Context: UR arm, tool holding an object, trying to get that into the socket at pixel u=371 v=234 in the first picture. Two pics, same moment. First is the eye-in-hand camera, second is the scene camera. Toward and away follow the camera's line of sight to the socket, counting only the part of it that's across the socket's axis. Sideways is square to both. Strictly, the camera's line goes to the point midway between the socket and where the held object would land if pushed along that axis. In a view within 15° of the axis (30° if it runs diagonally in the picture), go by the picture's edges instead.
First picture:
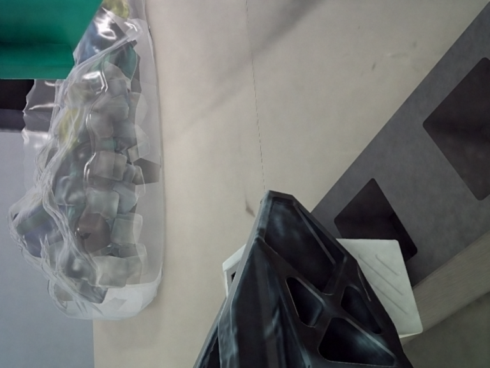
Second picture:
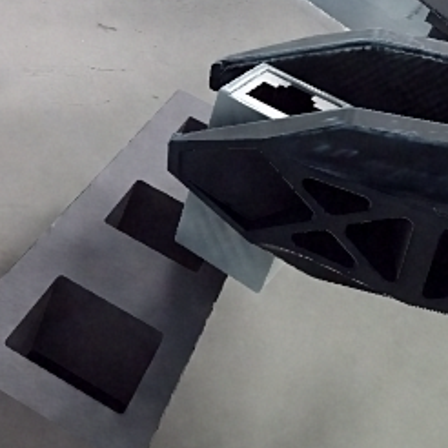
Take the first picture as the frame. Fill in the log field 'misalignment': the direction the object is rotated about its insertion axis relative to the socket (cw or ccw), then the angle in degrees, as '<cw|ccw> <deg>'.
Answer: cw 13

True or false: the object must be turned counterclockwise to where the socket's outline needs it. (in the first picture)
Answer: True

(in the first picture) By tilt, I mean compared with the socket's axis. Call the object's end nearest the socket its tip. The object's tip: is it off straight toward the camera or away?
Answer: Toward, by 6°.

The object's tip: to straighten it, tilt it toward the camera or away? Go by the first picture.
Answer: Away, by 6°.

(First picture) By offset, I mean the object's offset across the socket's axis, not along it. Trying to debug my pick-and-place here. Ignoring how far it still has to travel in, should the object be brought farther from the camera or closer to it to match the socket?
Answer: Farther

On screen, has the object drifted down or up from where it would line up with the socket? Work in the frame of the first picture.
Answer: Down

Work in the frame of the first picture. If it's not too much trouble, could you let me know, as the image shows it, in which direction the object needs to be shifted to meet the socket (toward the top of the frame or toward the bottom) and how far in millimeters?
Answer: Toward the top of the frame, 14 mm

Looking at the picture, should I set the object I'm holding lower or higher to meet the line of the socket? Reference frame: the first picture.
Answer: higher

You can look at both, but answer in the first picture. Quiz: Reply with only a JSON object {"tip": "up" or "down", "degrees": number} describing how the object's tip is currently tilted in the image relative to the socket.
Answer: {"tip": "down", "degrees": 5}

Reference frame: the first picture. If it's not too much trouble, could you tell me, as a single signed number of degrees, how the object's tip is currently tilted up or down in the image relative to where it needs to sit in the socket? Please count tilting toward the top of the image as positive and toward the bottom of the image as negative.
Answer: -5°

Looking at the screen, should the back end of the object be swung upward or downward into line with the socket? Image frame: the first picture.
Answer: downward
